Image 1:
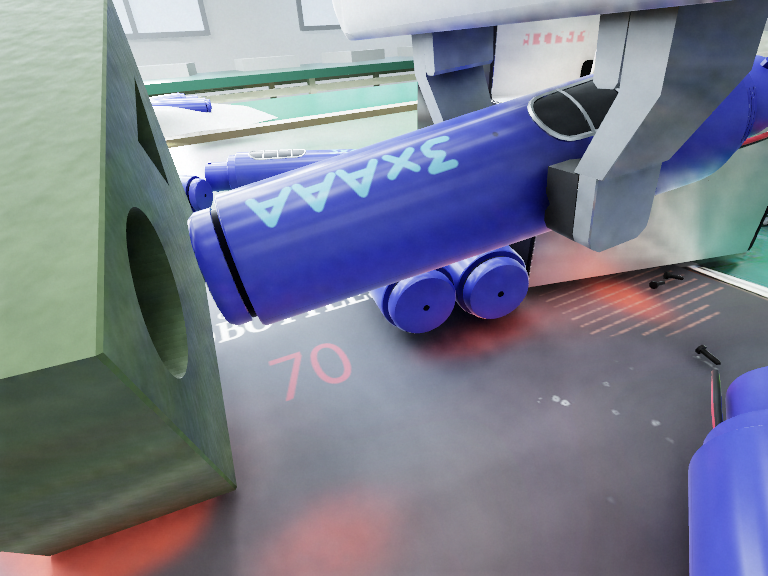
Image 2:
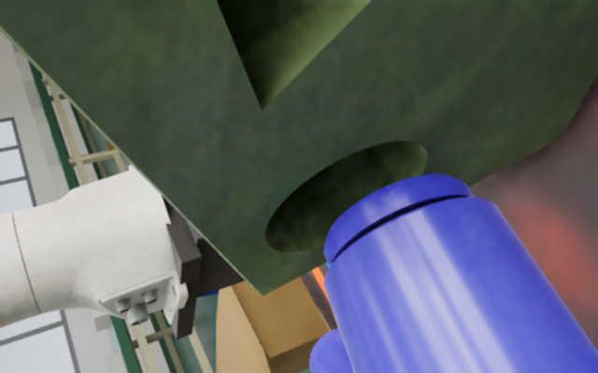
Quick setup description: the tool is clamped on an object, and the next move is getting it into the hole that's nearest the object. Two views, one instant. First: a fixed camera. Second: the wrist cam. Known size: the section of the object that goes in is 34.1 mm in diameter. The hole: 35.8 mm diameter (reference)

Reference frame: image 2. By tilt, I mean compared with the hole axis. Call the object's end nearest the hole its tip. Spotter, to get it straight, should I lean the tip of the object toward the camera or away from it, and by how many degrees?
Toward the camera, 4.8°
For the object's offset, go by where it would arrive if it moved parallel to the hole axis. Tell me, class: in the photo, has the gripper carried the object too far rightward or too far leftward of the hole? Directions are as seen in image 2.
It has carried it too far rightward.
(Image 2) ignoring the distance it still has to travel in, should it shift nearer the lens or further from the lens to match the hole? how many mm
further from the lens, 6 mm
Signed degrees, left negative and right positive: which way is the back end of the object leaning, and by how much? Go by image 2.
-5.1°
